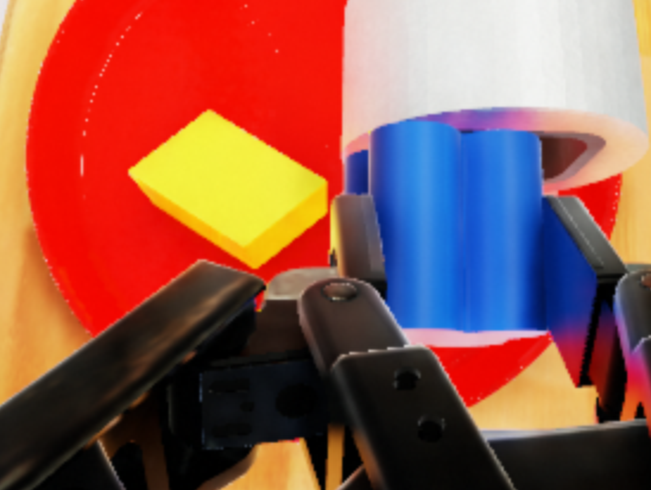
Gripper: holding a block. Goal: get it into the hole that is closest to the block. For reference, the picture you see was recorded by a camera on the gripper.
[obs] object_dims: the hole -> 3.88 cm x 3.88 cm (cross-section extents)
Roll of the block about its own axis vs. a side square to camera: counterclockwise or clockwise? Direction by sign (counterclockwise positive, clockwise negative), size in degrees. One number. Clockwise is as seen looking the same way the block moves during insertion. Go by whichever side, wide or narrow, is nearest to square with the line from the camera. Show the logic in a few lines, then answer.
Across its leading end, its midline runs from (357, 143) to (516, 158)
Square to the camera, that would run from (354, 153) to (525, 148)
So it's rolled about 22° clockwise
Final answer: -22

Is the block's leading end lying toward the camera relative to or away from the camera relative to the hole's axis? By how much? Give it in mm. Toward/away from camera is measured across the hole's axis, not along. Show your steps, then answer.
Leading end at (439, 151), hole at (495, 161)
Gap along the axis ≈ 4.8 mm
Pushed straight in, it lands at (439, 129)
Its miss has a component of 33.5 px toward the camera
Scale that way ≈ 1.32 px/mm
Offset = 33.5 / 1.32 = 25.4 mm
Final answer: 25.4 mm toward

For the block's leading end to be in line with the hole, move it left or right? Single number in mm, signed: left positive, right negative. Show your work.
Leading end at (439, 151), hole at (495, 161)
Gap along the axis ≈ 4.8 mm
Pushed straight in, it lands at (439, 129)
Its miss has a component of 55.1 px left
Scale that way ≈ 4.46 px/mm
Offset = 55.1 / 4.46 = 12.4 mm
Final answer: -12.4

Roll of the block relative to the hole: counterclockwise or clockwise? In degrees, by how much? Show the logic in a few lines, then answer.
Across its leading end, its midline runs from (357, 143) to (516, 158)
Matched to the hole, that would run from (354, 149) to (523, 152)
So it's rolled about 13° clockwise
Final answer: 13 deg clockwise

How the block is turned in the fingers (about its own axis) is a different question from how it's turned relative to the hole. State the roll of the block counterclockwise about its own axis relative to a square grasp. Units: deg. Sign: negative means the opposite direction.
-13
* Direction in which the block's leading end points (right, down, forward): [0.04, -0.91, 0.42]
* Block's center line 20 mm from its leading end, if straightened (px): (440, 246)
